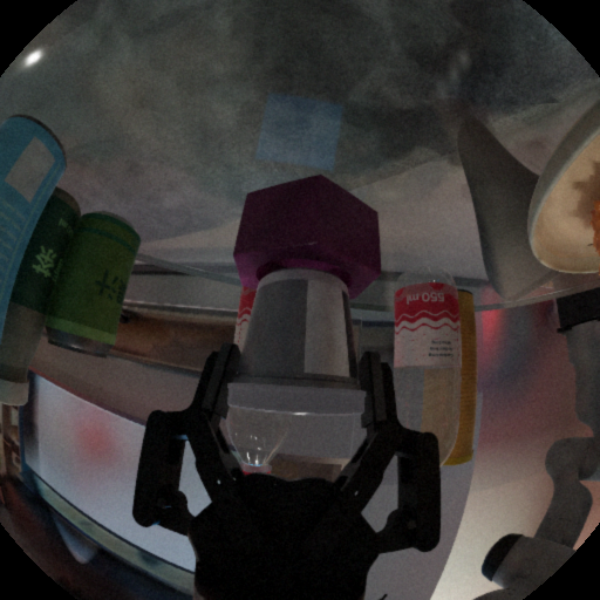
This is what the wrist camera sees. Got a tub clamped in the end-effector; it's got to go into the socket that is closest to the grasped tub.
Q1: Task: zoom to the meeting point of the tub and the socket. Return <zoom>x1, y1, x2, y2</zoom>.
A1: <zoom>160, 190, 410, 440</zoom>
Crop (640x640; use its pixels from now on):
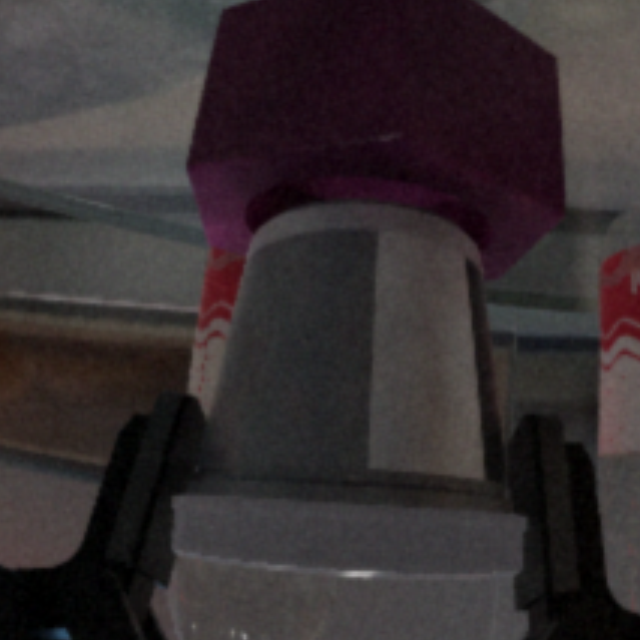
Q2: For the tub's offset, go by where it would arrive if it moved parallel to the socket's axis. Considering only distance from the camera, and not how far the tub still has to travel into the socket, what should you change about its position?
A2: Move it farther from the camera
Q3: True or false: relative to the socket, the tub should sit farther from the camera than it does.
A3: True
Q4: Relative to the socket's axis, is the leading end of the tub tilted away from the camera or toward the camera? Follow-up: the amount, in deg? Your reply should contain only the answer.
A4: 6° away
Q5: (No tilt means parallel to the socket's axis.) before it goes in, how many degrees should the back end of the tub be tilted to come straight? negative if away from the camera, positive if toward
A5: -6°
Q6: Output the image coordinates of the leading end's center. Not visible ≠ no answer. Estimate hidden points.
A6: [365, 253]
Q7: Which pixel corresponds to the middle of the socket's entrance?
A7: [367, 232]
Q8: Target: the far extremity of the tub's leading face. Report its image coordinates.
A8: [362, 294]
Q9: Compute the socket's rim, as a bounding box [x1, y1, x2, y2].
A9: [243, 176, 491, 272]
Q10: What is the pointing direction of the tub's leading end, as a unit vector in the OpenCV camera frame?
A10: [0.06, -0.92, 0.39]
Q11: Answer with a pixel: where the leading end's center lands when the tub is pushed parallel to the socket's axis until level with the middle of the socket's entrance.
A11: [368, 214]
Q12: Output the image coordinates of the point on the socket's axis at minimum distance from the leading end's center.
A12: [364, 269]
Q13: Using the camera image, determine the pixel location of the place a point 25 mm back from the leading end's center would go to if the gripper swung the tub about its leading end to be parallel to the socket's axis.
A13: [356, 362]
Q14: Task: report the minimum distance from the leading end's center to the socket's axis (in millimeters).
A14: 11.6
